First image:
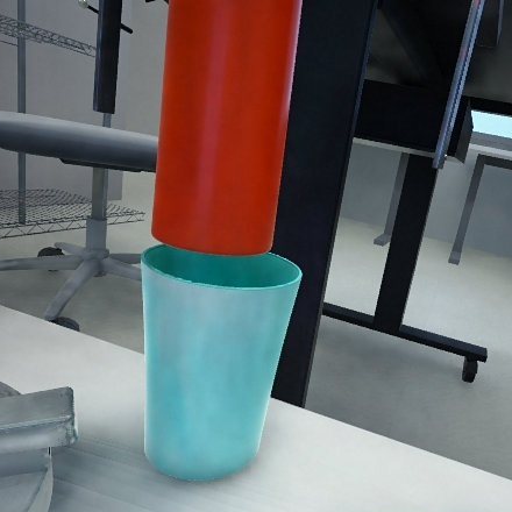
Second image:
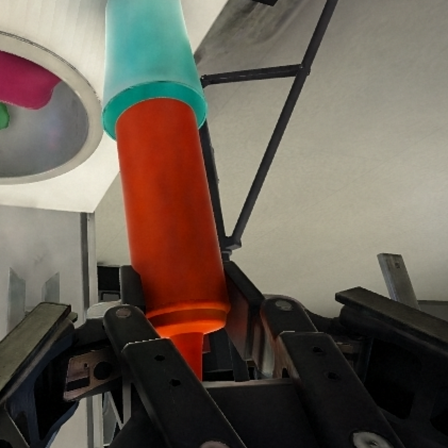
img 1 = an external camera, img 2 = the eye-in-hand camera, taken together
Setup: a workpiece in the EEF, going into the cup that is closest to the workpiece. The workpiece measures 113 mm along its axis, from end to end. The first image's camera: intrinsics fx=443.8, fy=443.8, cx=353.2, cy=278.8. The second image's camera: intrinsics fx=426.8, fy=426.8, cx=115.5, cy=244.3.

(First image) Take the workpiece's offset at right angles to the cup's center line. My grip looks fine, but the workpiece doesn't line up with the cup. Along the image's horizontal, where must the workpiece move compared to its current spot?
To the right of it.

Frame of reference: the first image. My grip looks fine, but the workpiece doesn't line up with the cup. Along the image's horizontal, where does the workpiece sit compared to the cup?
To the left of it.

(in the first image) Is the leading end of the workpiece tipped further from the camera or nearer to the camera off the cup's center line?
Nearer

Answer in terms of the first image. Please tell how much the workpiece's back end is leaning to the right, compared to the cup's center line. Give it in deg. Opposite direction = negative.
0

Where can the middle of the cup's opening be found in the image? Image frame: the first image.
[225, 262]

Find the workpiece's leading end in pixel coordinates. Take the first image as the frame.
[213, 242]

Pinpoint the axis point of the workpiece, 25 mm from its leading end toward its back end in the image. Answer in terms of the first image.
[222, 159]

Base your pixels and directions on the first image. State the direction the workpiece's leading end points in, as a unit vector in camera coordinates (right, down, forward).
[-0.18, 0.95, 0.24]

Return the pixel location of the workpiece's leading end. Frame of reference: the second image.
[154, 123]

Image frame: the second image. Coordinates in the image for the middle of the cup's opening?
[154, 118]

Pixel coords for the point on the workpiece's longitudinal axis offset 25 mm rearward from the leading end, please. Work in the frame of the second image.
[162, 172]

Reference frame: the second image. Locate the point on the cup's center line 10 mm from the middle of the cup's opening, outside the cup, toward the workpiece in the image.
[156, 137]

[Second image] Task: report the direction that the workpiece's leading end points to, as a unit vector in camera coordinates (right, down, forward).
[-0.09, -0.93, 0.37]

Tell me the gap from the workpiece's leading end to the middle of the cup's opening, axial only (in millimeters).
6

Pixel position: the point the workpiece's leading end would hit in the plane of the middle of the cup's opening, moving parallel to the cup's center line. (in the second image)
[153, 112]

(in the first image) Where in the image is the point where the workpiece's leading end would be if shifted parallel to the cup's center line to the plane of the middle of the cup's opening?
[211, 260]
